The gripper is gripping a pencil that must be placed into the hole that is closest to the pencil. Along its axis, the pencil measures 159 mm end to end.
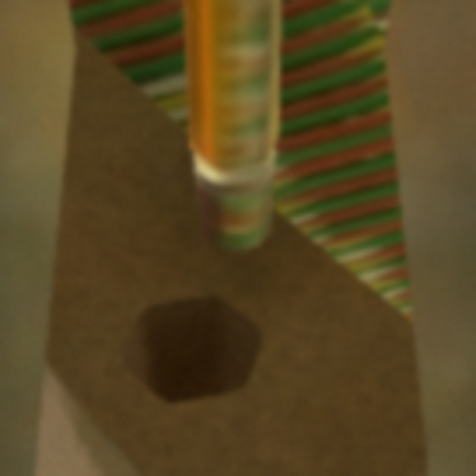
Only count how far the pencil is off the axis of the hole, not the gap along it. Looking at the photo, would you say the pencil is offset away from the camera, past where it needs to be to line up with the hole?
Yes

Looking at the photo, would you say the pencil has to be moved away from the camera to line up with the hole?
No

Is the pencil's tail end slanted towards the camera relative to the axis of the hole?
Yes

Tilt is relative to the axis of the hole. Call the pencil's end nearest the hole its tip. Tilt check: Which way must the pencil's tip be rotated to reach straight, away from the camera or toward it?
The tip must be rotated 4.0° toward the camera.
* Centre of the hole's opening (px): [192, 347]
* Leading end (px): [235, 229]
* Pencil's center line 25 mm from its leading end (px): [233, 55]
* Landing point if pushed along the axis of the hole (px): [236, 268]
